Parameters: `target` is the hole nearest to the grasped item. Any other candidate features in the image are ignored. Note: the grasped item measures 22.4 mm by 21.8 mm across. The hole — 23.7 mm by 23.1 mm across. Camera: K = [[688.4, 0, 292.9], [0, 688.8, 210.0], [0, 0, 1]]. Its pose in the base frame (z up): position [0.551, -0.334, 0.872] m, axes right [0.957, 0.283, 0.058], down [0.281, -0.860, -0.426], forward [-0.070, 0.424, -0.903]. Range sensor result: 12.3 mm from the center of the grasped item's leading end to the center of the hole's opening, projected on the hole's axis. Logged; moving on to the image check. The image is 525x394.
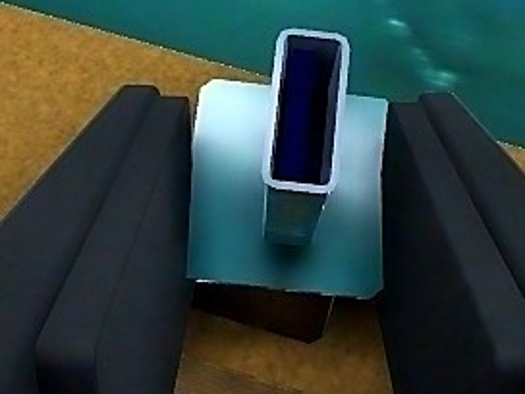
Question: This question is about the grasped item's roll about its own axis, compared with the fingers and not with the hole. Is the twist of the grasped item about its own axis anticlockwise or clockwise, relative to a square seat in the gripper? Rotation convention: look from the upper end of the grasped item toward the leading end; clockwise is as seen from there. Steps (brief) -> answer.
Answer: Across its leading end, its midline runs from (190, 180) to (386, 202)
Square in the fingers, that would run from (189, 188) to (386, 194)
So it's rolled about 5° clockwise
Answer: Clockwise
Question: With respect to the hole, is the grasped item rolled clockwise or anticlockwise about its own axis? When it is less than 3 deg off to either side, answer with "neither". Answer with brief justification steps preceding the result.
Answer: Across its leading end, its midline runs from (190, 180) to (386, 202)
Matched to the hole, that would run from (194, 162) to (383, 220)
So it's rolled about 11° anticlockwise
Answer: Anticlockwise
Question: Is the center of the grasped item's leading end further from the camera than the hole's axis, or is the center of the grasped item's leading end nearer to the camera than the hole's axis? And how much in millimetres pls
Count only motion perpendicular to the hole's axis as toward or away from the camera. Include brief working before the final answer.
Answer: Leading end at (288, 191), hole at (257, 232)
Gap along the axis ≈ 12.3 mm
Pushed straight in, it lands at (283, 235)
Its miss has a component of 1.0 px nearer to the camera
Scale that way ≈ 7.27 px/mm
Offset = 1.0 / 7.27 = 0.1 mm
Answer: 0.1 mm nearer
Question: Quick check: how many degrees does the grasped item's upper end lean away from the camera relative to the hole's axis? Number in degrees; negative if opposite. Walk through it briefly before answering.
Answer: Leading end at (288, 191)
20 mm back along its center line: (300, 121)
If it were straight, that would be at (300, 83)
The difference has a component of 34.9 px nearer to the camera
At about 10.05 px/mm, that's 34.9 / 10.05 = 3.5 mm
Its upper end leans asin(3.5 / 20) = 10° that way, so its leading end points further from the camera
Answer: -10
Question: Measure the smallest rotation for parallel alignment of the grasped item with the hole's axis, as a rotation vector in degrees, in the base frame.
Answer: [-10, -3, 0]
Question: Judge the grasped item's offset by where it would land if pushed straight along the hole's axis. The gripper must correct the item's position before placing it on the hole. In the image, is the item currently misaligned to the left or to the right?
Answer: To the right
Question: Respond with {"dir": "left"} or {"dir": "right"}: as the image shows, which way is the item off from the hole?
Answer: {"dir": "right"}
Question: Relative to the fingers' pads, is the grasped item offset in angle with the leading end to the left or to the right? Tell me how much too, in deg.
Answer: 1 deg left
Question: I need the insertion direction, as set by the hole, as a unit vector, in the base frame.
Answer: [0.00, 0.00, -1.00]
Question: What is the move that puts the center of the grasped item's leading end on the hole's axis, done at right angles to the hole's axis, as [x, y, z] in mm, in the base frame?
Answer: [-3.2, -0.6, 0.0]
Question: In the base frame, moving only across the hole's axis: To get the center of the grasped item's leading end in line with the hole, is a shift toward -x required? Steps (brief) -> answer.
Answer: Move to the right ≈ -3.3 mm, along [0.97, 0.23, 0.00]
Move further from the camera ≈ 0.1 mm, along [-0.23, 0.97, 0.00]
x: -3.3 × 0.97 + 0.1 × -0.23 = -3.2 mm
Answer: Yes
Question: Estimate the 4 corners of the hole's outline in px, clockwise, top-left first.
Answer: (203, 131), (368, 178), (320, 347), (136, 291)
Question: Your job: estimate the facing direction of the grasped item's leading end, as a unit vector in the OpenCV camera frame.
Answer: [-0.06, 0.26, 0.96]
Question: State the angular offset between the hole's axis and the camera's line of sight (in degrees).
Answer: 23
